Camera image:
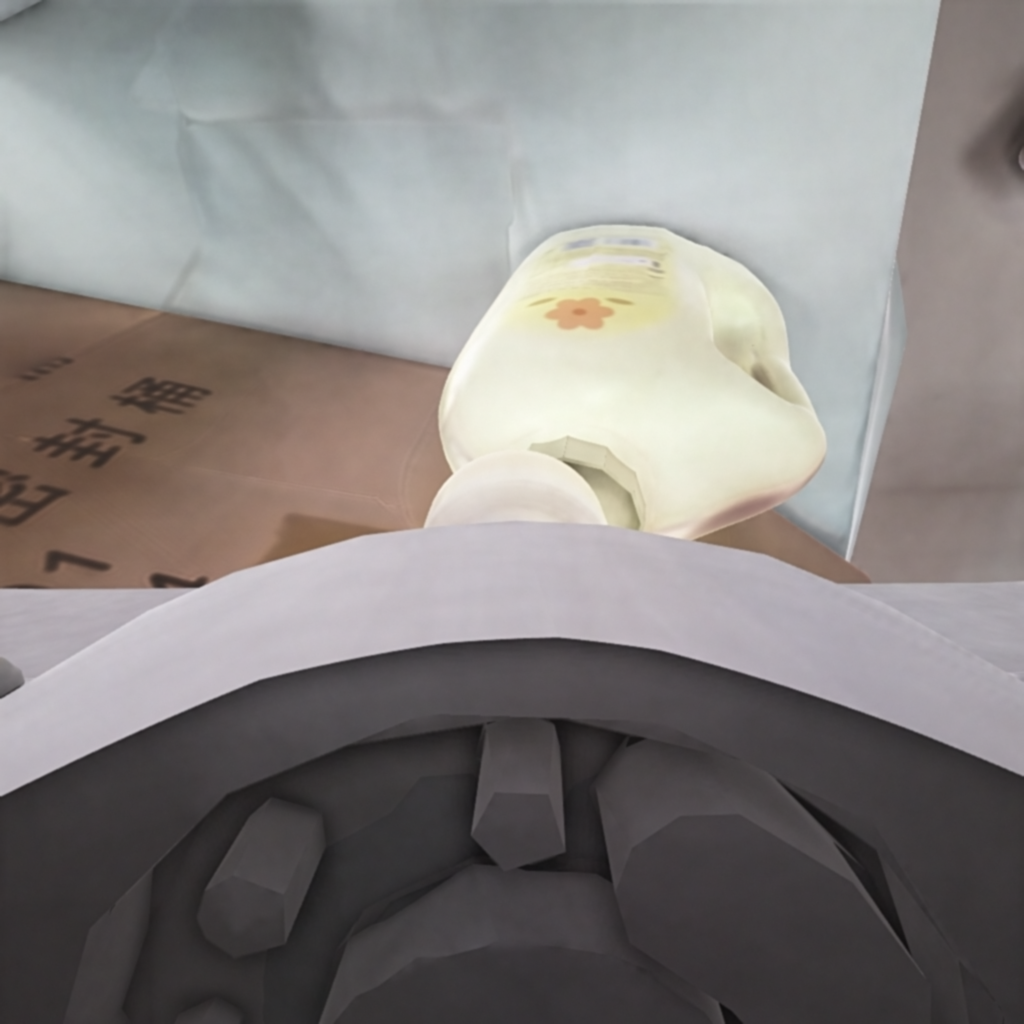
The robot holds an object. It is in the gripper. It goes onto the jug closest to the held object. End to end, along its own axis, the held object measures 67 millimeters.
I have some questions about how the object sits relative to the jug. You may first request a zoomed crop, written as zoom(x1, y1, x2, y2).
zoom(330, 350, 700, 720)
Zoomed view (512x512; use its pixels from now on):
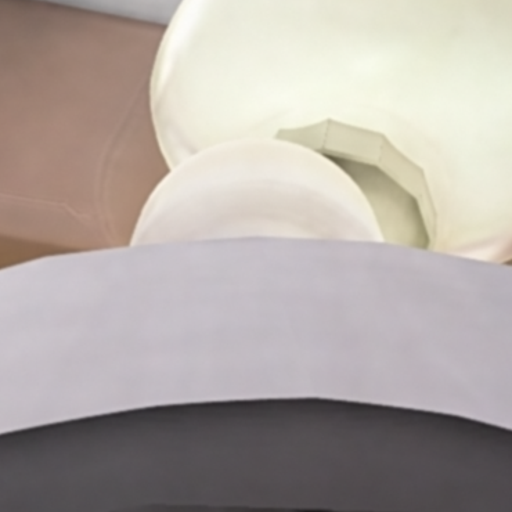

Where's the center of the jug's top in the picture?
(329, 239)

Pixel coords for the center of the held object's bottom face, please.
(257, 258)

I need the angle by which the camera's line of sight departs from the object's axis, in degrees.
18

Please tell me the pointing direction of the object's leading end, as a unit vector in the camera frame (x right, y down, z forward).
[0.01, -0.27, 0.96]

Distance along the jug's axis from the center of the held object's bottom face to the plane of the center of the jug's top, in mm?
15 mm

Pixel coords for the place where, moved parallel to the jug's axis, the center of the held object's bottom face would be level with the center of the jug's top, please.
(267, 223)

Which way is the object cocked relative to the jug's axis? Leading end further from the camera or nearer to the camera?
further

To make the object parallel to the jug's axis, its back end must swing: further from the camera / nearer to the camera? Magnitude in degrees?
21 degrees further

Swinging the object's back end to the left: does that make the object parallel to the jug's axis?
yes

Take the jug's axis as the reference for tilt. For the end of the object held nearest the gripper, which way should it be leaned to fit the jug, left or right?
left

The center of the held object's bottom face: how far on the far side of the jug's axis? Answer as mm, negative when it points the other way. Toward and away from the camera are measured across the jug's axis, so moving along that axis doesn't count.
0
